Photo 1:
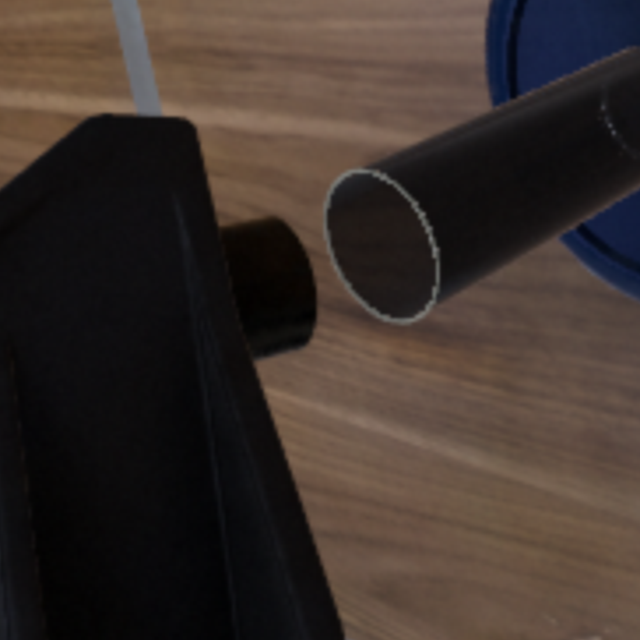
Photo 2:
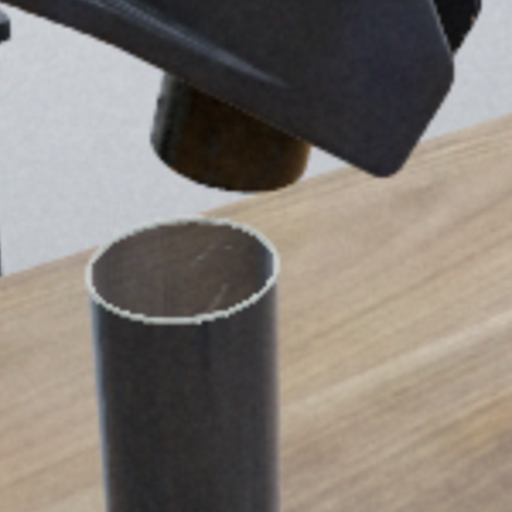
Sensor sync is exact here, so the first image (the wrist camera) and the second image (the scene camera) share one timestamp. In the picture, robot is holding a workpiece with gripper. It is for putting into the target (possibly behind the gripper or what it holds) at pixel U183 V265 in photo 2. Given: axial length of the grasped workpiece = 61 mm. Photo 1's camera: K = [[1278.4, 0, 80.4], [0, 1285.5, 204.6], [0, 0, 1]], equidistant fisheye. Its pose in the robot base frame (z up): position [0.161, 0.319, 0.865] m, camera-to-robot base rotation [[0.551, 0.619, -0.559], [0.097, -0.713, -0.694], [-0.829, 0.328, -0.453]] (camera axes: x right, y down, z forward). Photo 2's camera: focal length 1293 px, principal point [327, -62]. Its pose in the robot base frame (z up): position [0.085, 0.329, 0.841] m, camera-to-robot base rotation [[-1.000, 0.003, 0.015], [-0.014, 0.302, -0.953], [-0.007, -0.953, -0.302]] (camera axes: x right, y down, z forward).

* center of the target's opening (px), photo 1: [378, 247]
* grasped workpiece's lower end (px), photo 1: [285, 282]
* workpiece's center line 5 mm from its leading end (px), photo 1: [246, 291]
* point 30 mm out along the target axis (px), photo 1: [172, 348]
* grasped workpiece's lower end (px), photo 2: [228, 154]
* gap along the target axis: 10 mm
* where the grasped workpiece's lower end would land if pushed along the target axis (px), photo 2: [231, 238]
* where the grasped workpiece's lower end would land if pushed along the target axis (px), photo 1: [344, 253]

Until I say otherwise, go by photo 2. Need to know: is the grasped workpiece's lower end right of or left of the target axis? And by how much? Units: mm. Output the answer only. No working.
5 mm right

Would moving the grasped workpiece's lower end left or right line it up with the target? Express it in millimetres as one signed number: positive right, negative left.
-5

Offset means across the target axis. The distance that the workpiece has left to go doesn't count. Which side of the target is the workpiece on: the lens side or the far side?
the far side

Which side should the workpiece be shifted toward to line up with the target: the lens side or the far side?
the lens side

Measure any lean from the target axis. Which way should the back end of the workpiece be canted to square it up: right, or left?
It should be canted left.

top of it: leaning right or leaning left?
right
